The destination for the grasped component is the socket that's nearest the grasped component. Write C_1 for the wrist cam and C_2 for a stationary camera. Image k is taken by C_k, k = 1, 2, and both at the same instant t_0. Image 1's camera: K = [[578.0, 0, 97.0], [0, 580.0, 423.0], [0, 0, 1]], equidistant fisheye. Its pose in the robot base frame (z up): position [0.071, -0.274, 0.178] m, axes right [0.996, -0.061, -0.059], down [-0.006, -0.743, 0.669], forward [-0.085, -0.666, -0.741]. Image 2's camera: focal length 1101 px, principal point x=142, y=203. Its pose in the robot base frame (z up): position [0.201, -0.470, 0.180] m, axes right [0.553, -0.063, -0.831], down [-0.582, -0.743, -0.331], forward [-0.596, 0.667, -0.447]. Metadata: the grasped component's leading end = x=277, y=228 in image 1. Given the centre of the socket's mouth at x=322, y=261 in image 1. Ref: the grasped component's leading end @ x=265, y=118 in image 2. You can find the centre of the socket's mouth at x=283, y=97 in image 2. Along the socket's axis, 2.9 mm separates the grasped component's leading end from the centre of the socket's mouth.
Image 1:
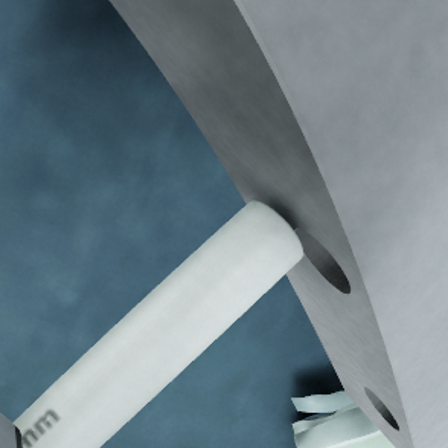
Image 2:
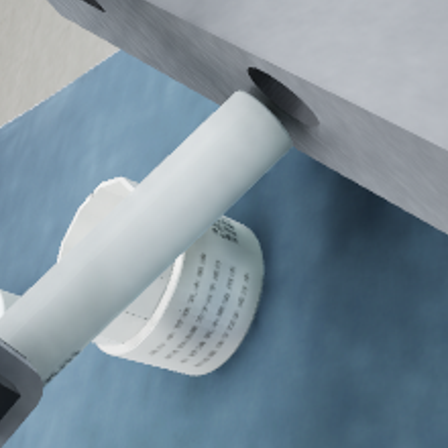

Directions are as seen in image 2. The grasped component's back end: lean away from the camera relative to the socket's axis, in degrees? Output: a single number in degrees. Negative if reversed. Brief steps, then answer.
If it were straight, the grasped component would be seen about 79° from end-on
It's seen about 77° from end-on
Its back end leans 79 - 77 = 2° toward the camera, so its leading end points away from the camera
So: -2
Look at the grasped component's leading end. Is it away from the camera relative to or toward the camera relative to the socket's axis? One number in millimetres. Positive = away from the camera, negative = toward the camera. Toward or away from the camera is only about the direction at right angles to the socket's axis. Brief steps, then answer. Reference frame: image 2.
Image 2: leading end at x=265, y=118, socket at x=283, y=97
Image 1: leading end at x=277, y=228, socket at x=322, y=261
Let g be the gap along the axis, d the offset away from image 2's camera, and s the offset to the right in image 2
s ≈ -0.1 mm
In image 2 it looks 5.1 mm out along the axis: 0.98 g + 0.22 d = 5.1
In image 1 it looks -10.7 mm across the axis (down is positive): -1.0 d - 0.05 s = -10.7
Solving: g = 2.8 mm, d = 10.7 mm
So: 10.7
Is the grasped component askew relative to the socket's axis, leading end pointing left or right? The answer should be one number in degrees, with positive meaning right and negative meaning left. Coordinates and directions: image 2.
7
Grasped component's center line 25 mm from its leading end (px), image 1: x=187, y=311
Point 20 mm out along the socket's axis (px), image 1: x=248, y=324
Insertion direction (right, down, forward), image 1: [0.74, -0.63, -0.22]
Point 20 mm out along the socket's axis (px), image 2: x=213, y=181
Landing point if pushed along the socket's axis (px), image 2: x=274, y=106
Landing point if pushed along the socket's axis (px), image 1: x=287, y=220
